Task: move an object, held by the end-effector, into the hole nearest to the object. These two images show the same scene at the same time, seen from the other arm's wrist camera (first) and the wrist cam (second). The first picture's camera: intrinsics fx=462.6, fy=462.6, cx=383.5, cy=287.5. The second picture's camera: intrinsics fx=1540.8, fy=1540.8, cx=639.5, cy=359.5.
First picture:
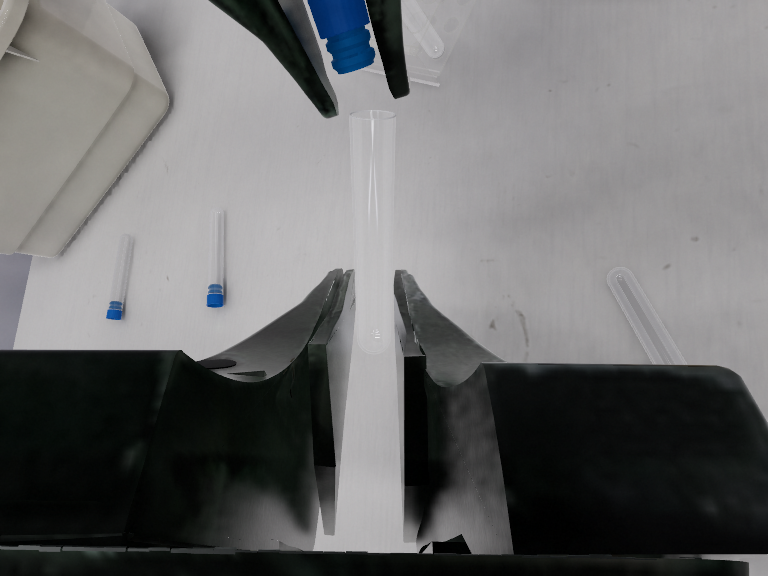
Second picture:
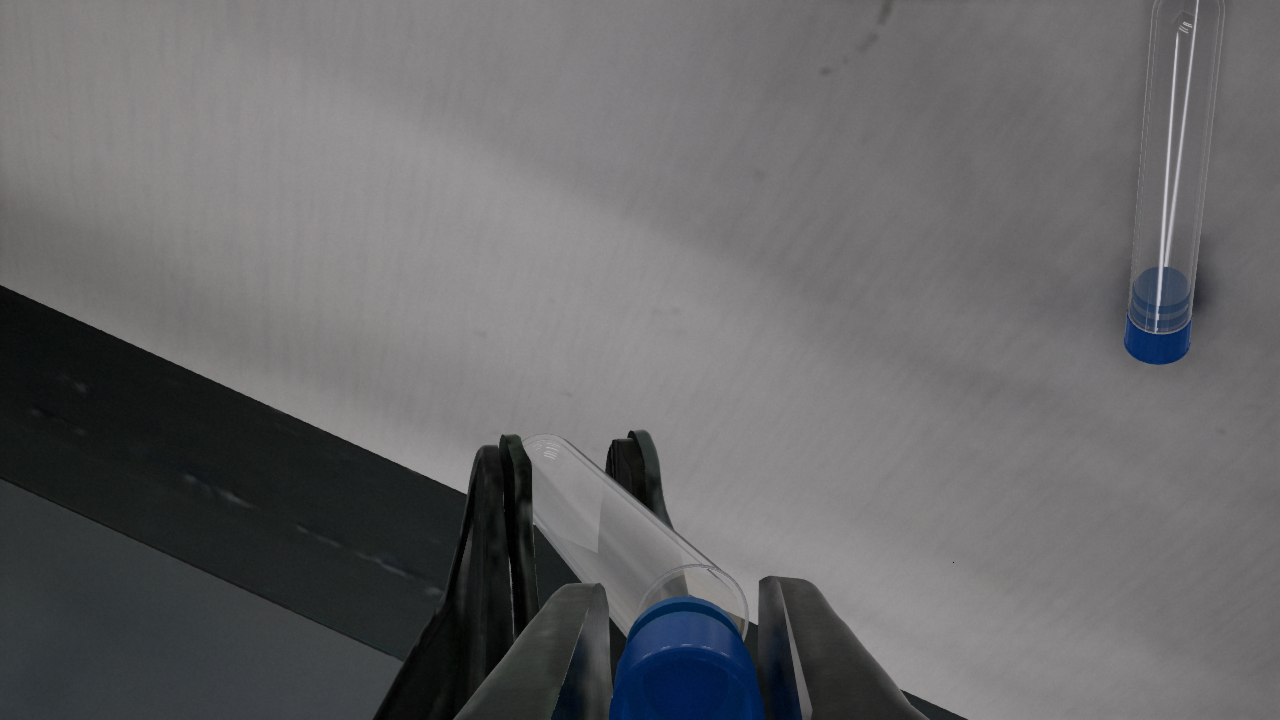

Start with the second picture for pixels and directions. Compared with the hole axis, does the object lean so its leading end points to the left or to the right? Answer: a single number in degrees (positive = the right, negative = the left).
16

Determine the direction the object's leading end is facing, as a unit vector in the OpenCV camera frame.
[0.02, -0.18, 0.98]

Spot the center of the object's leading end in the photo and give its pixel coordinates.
[684, 647]

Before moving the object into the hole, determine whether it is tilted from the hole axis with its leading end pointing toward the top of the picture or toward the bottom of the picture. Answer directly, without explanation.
up

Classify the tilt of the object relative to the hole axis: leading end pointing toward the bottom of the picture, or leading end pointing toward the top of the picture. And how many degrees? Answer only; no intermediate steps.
2° up

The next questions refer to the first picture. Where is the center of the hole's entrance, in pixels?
[372, 114]

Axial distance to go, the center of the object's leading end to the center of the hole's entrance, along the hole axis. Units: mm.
10.5 mm

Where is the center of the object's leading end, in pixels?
[356, 68]

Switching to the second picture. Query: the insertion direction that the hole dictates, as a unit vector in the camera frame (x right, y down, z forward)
[-0.27, -0.14, 0.95]

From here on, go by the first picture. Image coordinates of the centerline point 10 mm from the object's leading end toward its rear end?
[343, 23]

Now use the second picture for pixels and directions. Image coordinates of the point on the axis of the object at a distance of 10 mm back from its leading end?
[685, 690]

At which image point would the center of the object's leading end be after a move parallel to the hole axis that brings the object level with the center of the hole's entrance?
[653, 613]

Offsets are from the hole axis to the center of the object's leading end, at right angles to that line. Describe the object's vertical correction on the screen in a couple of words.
Move it down

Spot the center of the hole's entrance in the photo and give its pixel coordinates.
[692, 623]

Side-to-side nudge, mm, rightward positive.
4.1 mm

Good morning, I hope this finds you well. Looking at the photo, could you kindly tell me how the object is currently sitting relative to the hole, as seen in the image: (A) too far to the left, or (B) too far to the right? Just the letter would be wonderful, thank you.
A

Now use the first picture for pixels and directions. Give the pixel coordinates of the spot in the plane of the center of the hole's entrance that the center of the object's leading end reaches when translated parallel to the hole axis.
[357, 113]

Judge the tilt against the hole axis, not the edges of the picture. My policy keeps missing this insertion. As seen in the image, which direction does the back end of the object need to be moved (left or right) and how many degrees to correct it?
Right, 16 degrees

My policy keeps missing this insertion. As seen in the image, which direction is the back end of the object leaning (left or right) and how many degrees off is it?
Left, 16 degrees
